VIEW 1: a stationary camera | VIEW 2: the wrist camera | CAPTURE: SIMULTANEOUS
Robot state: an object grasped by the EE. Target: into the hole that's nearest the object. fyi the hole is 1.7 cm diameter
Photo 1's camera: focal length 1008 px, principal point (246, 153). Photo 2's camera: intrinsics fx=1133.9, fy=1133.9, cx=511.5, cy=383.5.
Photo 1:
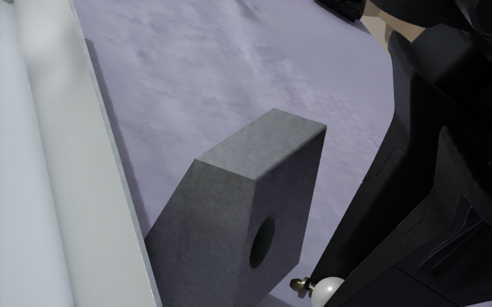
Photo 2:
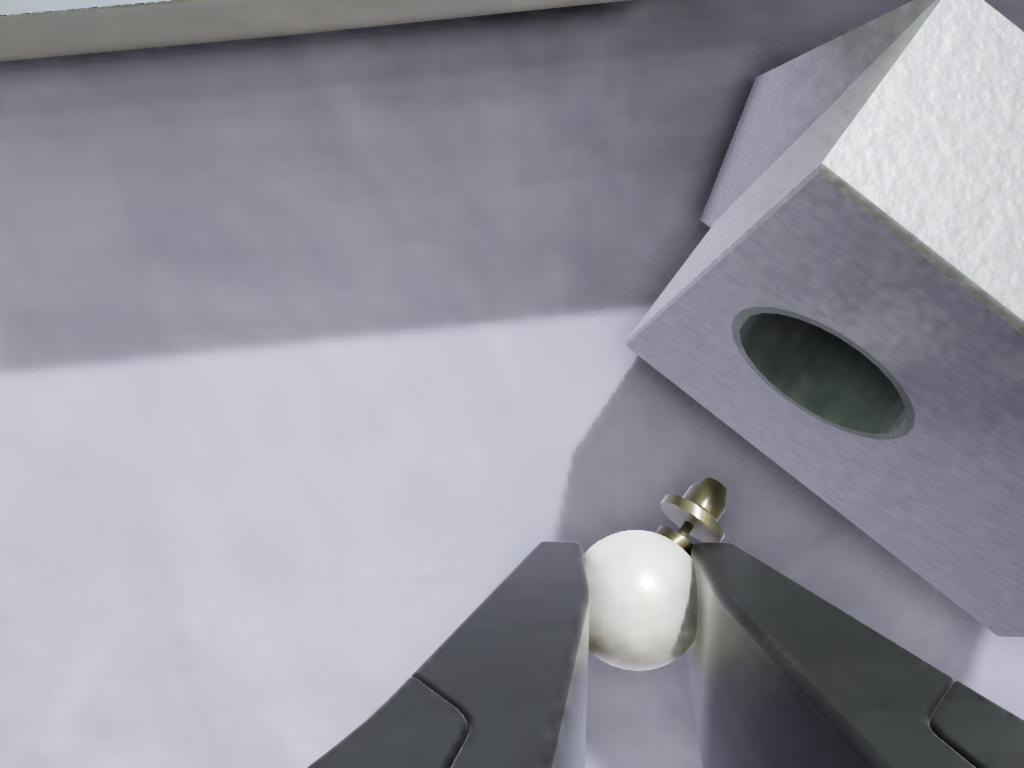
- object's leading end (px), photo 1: (290, 282)
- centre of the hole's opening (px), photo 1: (262, 242)
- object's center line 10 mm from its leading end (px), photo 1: (320, 294)
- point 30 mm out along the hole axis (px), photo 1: (354, 277)
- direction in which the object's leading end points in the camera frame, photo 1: [-0.89, -0.30, 0.35]
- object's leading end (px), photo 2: (717, 483)
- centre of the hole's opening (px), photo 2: (819, 375)
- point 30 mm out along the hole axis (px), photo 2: (635, 643)
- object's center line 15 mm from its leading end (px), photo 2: (630, 608)
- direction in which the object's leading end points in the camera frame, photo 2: [0.60, -0.76, 0.27]
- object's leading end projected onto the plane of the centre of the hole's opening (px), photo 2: (778, 395)
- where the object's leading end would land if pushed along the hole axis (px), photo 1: (257, 269)

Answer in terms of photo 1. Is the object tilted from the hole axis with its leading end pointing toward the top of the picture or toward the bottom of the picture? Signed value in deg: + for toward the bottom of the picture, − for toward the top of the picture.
0.2

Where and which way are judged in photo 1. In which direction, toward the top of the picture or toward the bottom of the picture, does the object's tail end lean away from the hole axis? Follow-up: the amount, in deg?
0.2 degrees up

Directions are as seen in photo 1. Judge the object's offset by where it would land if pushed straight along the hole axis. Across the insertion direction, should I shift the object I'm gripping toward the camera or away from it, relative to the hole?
I should shift it toward the camera.

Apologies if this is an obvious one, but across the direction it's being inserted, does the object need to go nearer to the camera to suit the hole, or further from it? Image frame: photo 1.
nearer

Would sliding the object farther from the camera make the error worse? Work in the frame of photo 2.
Yes
